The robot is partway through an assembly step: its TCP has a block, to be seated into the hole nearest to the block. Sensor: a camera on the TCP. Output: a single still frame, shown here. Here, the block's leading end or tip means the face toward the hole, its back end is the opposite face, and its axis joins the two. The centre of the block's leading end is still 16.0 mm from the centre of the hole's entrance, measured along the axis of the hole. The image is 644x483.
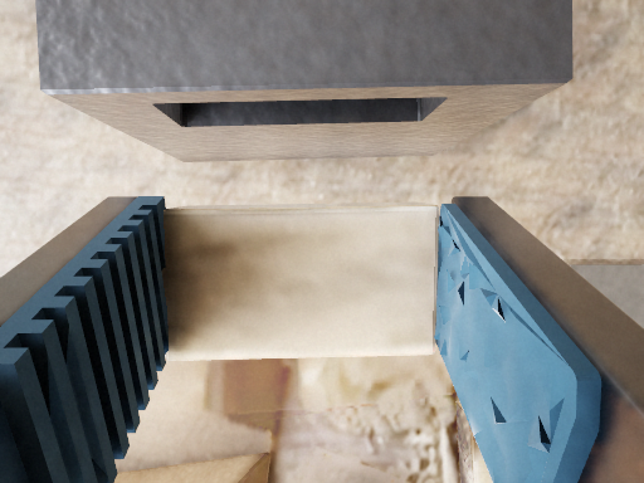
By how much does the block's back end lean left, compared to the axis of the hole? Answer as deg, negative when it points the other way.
0
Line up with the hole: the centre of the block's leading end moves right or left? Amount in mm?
0.7 mm right
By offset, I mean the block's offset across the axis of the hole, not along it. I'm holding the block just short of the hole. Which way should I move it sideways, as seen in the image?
Right.
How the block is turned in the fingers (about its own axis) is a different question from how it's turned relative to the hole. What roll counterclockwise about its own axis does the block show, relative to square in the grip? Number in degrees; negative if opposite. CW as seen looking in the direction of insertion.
1
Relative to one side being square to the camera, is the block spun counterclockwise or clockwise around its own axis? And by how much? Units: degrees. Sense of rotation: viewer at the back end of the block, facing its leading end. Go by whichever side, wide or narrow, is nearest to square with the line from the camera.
3° counterclockwise
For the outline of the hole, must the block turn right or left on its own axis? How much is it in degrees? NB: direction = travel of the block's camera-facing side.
2° right
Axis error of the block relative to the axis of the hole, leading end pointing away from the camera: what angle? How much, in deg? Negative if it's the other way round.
-5
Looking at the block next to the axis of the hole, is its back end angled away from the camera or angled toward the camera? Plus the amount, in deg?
5° away
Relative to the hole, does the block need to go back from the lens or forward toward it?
Back from the lens, 3.0 mm.
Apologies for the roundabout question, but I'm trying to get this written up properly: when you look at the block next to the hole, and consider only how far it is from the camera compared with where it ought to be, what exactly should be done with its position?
Move it farther from the camera
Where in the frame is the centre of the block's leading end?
[300, 204]
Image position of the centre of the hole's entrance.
[302, 113]
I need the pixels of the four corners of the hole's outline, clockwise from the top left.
[150, 103], [449, 96], [422, 121], [181, 127]
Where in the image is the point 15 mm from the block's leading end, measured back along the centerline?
[302, 291]
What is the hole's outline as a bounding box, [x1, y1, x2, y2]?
[150, 96, 449, 127]
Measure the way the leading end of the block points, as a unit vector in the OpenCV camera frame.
[-0.02, -0.99, -0.12]
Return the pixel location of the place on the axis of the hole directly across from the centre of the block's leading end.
[304, 205]
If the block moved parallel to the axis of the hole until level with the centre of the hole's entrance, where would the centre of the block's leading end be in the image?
[297, 109]
